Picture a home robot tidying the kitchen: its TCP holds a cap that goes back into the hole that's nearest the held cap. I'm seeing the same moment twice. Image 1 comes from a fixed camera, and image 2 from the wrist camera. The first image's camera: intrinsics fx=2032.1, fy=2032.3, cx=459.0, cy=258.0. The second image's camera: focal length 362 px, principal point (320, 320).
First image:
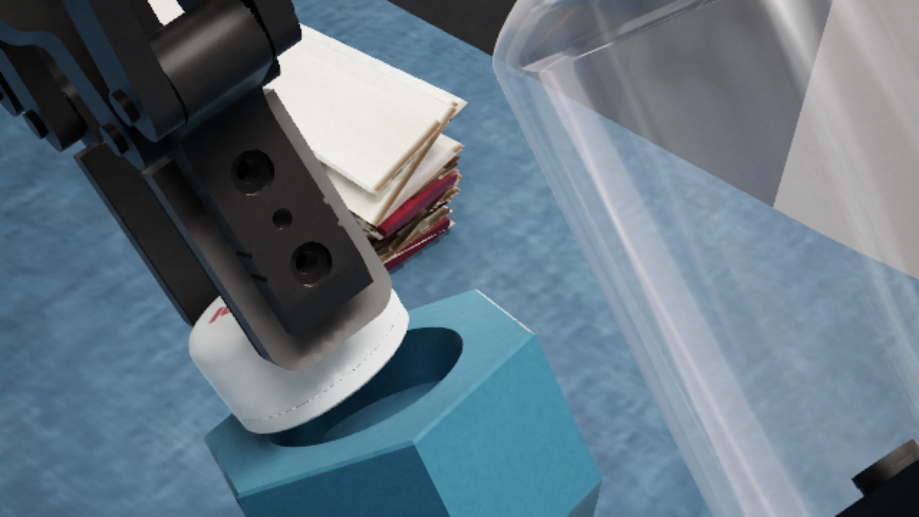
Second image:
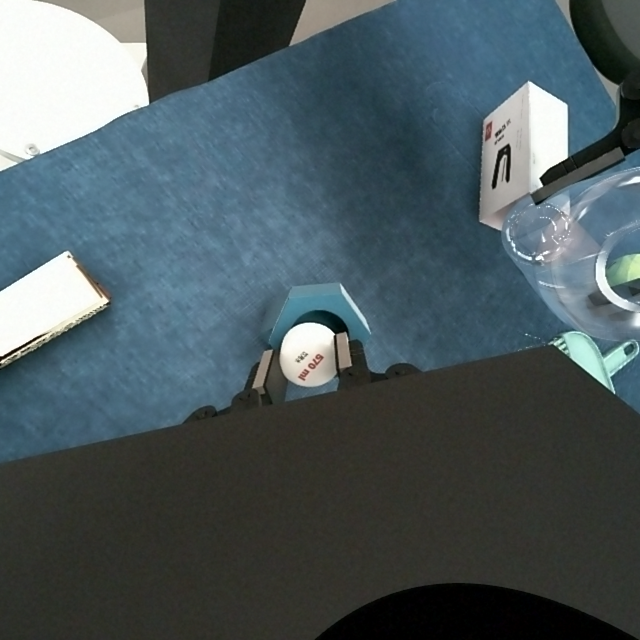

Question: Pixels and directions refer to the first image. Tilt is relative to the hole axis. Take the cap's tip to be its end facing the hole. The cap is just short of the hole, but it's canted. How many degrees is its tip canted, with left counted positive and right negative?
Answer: -8°
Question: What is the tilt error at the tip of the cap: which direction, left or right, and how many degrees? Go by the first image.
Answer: Right, 8°
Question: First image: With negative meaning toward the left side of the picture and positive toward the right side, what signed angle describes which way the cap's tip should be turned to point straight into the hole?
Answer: -8°
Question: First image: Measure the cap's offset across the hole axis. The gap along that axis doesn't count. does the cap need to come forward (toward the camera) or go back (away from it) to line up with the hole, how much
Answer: forward, 5.0 mm
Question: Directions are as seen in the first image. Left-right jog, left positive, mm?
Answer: -4.2 mm
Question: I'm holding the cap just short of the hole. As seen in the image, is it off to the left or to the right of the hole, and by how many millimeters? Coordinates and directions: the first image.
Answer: To the left, 4.2 mm
